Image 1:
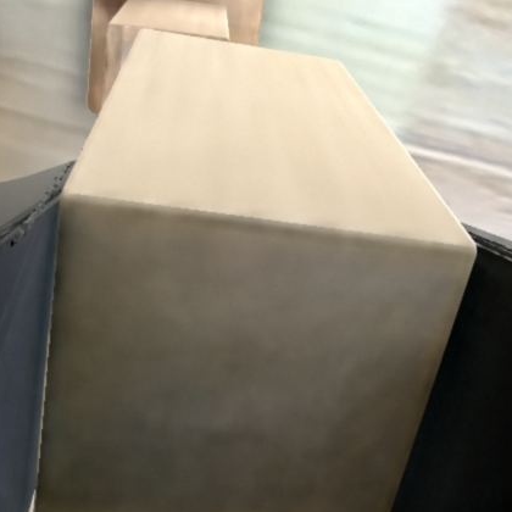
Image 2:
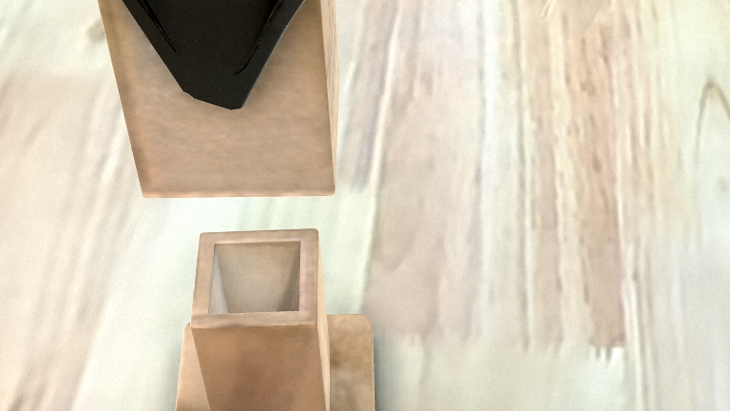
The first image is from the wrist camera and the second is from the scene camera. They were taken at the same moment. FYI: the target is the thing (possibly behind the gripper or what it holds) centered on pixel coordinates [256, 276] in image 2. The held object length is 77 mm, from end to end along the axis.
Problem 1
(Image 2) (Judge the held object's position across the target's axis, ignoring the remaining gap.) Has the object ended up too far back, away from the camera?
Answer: Yes
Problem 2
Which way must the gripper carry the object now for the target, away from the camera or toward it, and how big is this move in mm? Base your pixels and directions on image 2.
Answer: Toward the camera, 15.7 mm.
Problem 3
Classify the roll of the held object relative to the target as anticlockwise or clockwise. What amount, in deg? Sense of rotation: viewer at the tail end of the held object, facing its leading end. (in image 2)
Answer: clockwise, 1 deg
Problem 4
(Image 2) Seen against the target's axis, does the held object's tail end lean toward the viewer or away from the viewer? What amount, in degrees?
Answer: 0 deg
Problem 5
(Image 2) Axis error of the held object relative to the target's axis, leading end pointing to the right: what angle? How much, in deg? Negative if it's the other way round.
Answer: 0
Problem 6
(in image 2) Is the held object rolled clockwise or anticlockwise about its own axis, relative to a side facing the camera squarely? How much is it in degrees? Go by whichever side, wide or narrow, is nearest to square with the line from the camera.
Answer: clockwise, 10 deg
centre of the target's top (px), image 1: (163, 88)
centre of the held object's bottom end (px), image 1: (226, 141)
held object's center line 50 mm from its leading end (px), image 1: (233, 263)
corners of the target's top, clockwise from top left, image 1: (106, 21), (231, 37), (216, 150), (98, 137)
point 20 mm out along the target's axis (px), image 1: (157, 112)
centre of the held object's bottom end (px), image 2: (245, 133)
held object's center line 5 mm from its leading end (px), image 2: (243, 118)
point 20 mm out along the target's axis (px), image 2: (247, 221)
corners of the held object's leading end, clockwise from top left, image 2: (165, 76), (340, 73), (335, 197), (141, 199)
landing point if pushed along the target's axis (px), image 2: (259, 228)
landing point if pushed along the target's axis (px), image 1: (223, 96)
